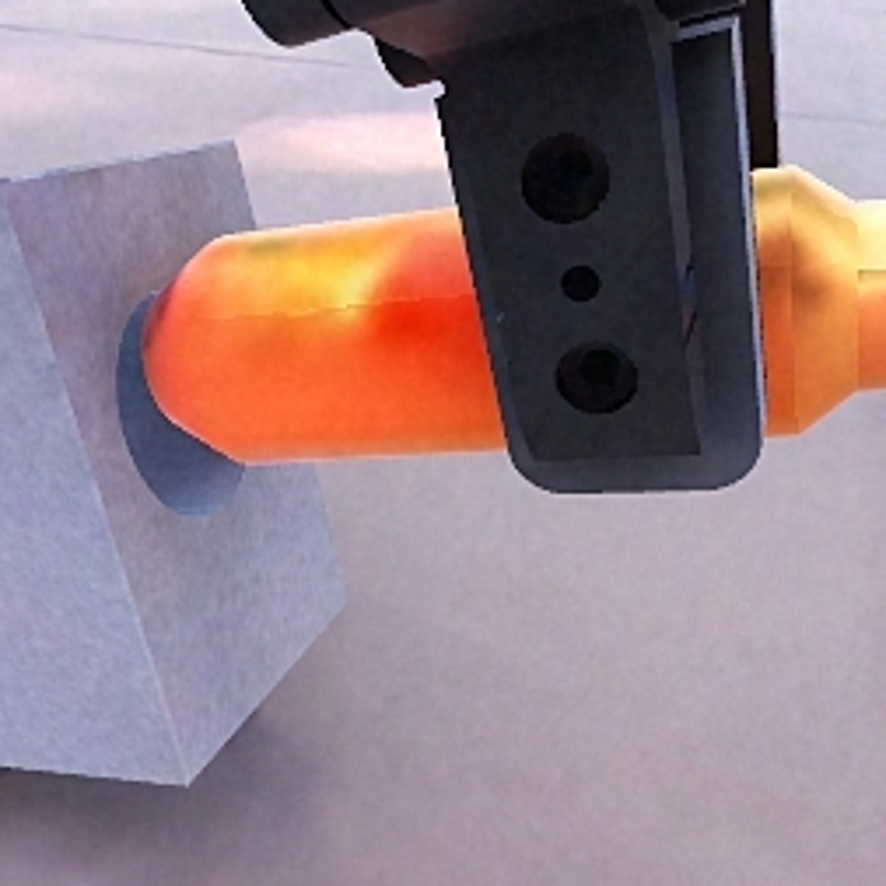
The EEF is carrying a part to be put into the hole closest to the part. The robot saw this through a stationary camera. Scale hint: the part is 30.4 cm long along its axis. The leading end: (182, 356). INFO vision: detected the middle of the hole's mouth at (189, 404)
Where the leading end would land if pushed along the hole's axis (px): (169, 358)
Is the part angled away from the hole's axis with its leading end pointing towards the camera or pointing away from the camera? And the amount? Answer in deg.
0 degrees
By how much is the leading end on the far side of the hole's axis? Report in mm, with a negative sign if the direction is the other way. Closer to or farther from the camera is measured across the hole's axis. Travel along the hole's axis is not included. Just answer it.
-3.0
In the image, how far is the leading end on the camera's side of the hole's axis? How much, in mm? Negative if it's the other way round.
3.0
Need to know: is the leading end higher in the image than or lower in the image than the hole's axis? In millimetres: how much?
6.4 mm higher
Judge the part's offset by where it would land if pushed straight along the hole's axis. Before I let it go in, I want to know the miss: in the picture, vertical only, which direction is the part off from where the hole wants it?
Up
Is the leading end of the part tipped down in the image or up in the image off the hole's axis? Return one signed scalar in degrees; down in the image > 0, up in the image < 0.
-4
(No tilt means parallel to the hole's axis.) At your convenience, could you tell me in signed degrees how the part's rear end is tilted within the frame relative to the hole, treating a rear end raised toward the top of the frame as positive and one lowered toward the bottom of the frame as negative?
-4°
